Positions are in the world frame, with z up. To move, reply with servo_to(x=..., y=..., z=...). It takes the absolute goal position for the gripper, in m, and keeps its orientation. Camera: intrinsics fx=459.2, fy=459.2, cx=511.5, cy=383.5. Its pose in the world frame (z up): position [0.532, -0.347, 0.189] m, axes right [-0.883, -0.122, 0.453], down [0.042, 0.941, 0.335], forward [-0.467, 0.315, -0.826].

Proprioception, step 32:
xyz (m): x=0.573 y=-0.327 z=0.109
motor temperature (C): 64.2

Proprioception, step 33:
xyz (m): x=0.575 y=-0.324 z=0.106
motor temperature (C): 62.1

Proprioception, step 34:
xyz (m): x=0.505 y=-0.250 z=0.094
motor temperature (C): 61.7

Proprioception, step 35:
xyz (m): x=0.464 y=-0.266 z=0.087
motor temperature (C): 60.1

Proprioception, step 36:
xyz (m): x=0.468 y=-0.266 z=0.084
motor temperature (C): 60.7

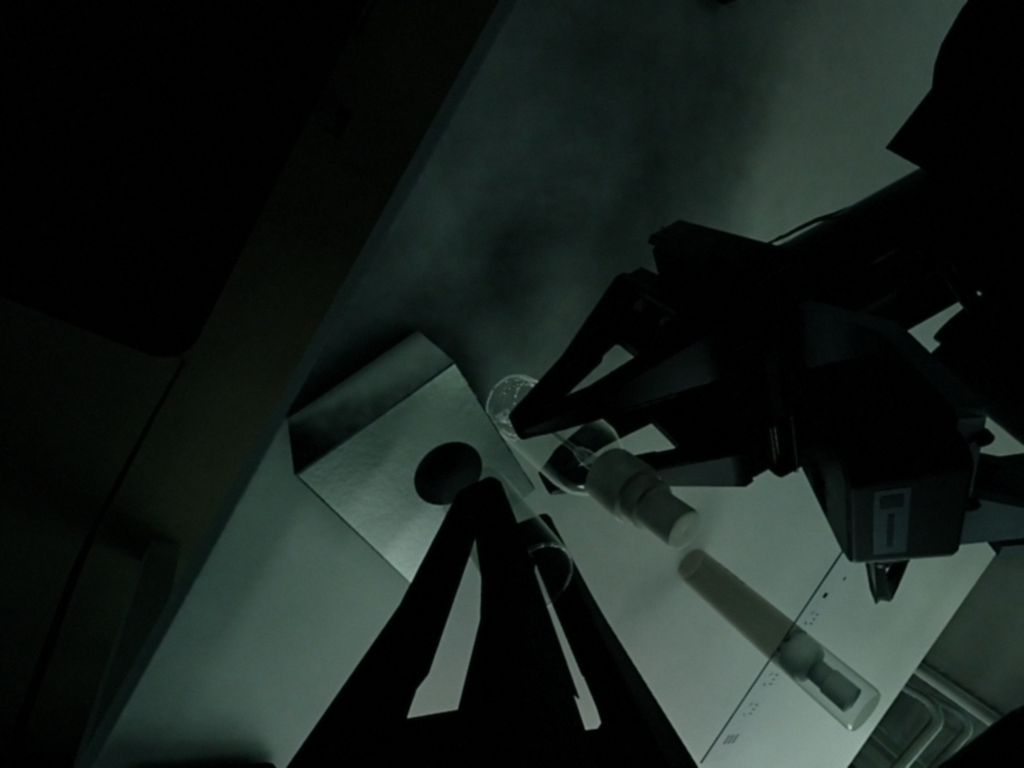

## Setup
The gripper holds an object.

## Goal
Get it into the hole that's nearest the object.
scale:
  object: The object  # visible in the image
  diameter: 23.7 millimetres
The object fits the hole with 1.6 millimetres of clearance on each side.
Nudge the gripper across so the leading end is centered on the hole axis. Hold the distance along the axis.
servo_to(x=0.469, y=-0.262, z=0.084)
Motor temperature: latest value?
60.7 C
